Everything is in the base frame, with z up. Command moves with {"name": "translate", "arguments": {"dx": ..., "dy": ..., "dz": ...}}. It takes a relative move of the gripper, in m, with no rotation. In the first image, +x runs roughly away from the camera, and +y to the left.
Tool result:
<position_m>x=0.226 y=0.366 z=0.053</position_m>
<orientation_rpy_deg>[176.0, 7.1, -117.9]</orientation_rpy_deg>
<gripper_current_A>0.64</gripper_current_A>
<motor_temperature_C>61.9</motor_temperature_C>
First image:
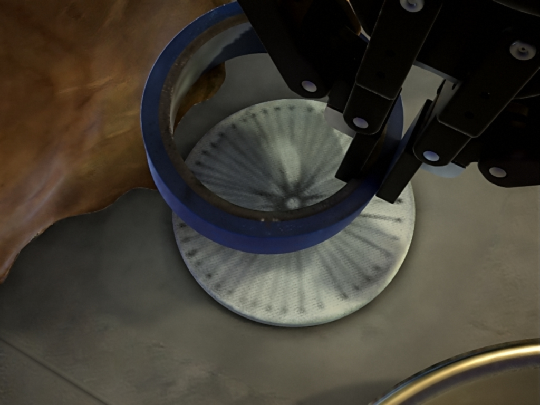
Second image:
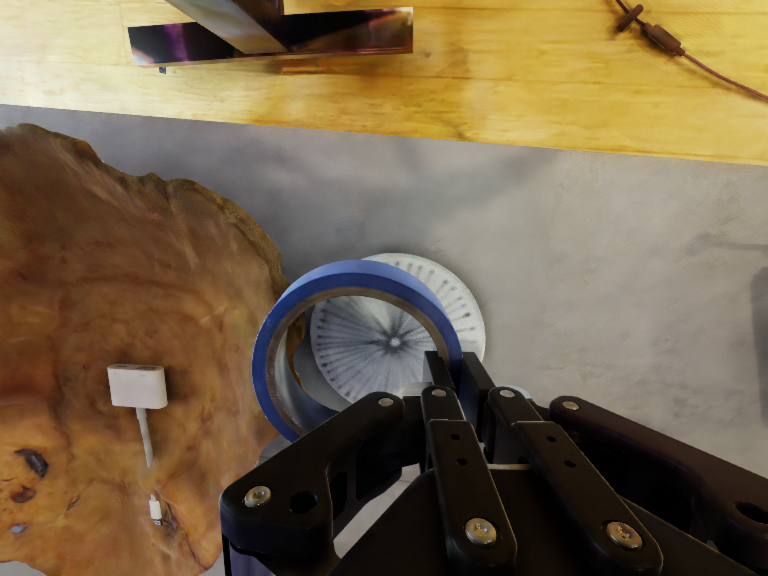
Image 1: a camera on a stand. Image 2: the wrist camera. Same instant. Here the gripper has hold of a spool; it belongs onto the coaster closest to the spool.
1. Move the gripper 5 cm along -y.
{"name": "translate", "arguments": {"dx": 0.000, "dy": -0.050, "dz": 0.000}}
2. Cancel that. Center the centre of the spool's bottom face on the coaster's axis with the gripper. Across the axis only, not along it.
{"name": "translate", "arguments": {"dx": -0.015, "dy": -0.009, "dz": 0.000}}
